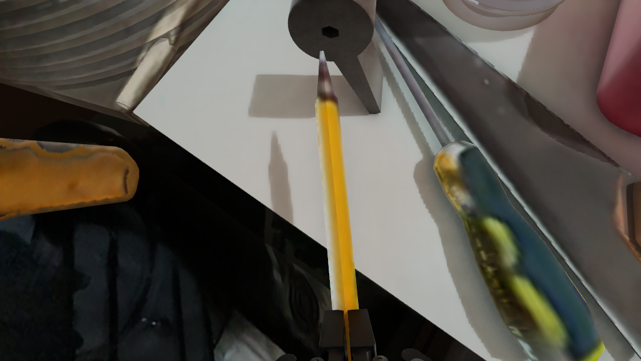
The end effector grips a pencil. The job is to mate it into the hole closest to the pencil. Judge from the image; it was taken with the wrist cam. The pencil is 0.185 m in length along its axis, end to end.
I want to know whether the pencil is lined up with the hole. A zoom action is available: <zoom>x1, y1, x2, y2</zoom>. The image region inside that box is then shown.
<zoom>260, 10, 380, 130</zoom>
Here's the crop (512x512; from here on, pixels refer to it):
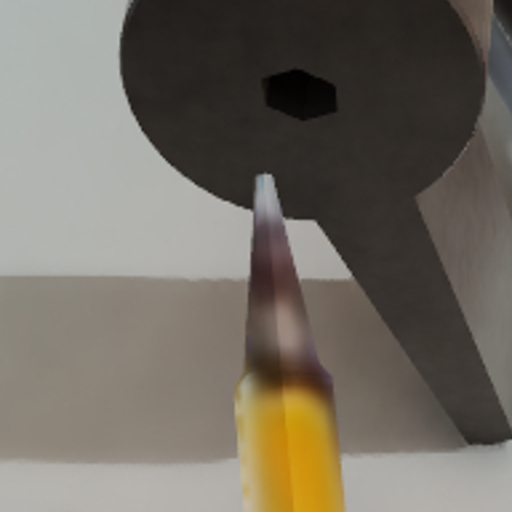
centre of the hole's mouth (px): (299, 95)
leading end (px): (264, 177)
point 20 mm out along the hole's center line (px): (278, 251)
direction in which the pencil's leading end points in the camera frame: [-0.08, -0.98, 0.17]
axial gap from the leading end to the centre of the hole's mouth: 11 mm
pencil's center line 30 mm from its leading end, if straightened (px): (227, 428)
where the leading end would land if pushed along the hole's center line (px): (275, 96)
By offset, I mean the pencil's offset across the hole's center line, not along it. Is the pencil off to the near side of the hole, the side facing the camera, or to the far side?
far
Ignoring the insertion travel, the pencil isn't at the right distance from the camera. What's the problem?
It's too far from the camera.
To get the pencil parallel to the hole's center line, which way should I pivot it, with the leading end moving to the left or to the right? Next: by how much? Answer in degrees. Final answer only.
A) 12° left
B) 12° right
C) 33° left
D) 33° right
B
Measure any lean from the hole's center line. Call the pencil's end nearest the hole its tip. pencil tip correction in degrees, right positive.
12
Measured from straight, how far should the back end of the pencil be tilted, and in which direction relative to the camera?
6°, toward the camera
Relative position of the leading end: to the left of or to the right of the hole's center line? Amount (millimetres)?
left, 3 mm
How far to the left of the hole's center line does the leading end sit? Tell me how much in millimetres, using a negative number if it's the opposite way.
3
